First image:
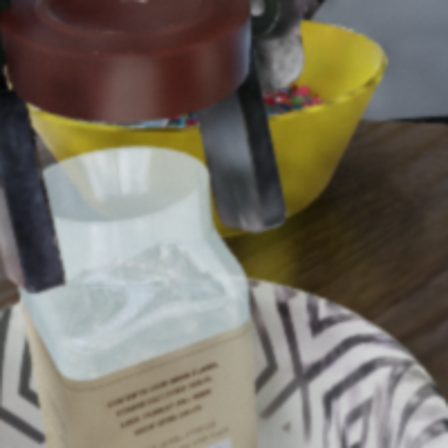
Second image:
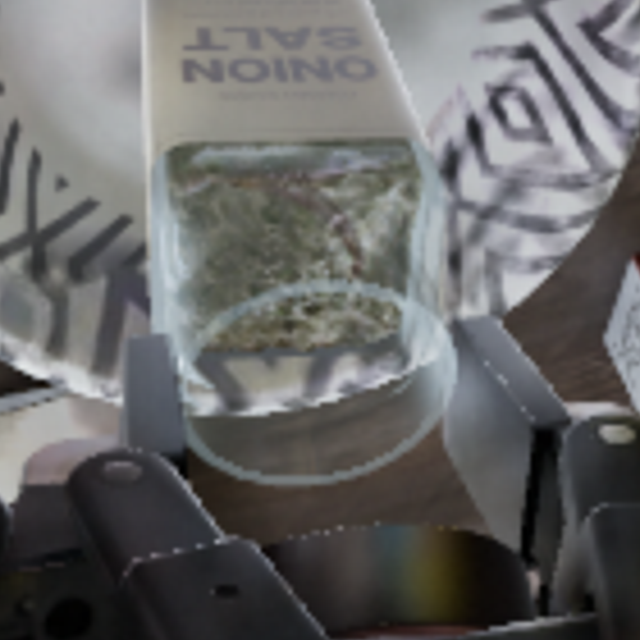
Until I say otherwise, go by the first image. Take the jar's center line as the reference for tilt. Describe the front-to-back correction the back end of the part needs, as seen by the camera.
Leaning away from the camera
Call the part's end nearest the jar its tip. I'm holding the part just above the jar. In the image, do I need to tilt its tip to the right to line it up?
Yes
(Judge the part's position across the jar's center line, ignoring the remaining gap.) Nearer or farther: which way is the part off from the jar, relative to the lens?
Nearer
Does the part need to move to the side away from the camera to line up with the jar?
Yes
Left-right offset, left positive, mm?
-5 mm
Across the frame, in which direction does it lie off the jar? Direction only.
right
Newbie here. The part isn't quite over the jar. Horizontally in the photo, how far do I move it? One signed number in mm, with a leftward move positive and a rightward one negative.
+5 mm
